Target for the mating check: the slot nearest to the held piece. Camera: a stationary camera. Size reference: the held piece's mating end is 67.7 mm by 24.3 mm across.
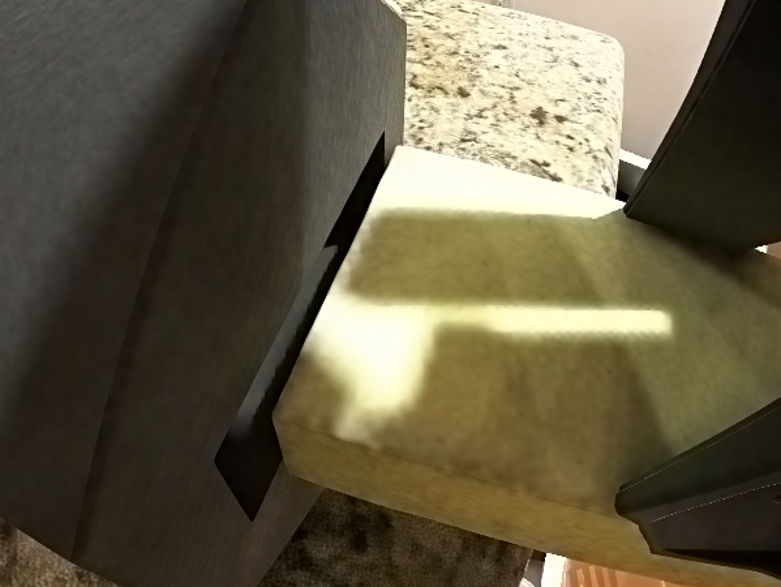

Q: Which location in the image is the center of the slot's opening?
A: [325, 309]
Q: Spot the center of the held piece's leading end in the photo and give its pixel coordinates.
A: [347, 292]
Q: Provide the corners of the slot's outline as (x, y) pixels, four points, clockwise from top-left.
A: [385, 128], [382, 232], [252, 524], [212, 460]
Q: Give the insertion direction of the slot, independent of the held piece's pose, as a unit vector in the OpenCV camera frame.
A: [-0.92, -0.26, 0.30]
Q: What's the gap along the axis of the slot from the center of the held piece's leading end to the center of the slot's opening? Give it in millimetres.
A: 1.0 mm
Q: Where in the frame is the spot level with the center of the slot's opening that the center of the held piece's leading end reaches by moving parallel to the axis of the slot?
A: [342, 291]
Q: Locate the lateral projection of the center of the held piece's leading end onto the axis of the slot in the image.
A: [331, 310]
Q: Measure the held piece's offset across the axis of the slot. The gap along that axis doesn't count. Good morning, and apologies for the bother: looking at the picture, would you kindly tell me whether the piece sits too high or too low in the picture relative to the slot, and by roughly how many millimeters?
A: Too high, by 3.9 mm
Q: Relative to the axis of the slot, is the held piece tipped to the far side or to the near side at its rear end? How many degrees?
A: 1° to the far side
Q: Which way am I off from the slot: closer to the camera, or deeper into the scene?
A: Deeper into the scene.
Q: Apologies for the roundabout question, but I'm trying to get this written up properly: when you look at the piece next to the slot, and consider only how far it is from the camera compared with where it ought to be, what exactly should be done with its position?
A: Move it closer to the camera
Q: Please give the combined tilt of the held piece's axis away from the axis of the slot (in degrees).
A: 1
